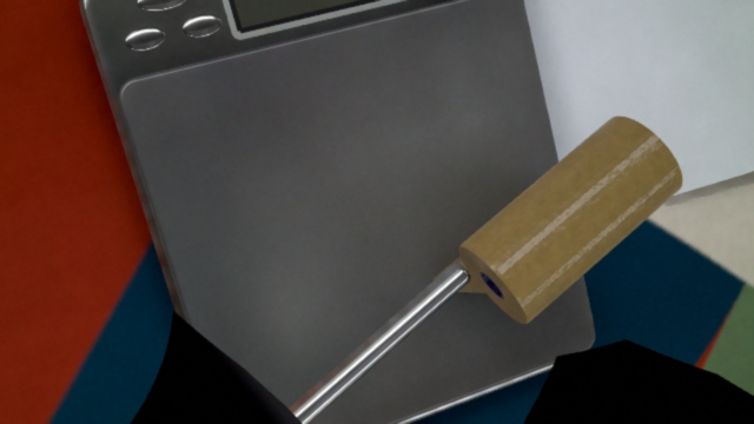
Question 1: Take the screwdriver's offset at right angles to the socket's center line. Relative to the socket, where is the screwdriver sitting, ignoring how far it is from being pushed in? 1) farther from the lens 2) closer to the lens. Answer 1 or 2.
1

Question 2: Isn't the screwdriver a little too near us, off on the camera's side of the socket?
No

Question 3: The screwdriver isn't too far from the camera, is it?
Yes, it is.

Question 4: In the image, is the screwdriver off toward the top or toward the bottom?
Top
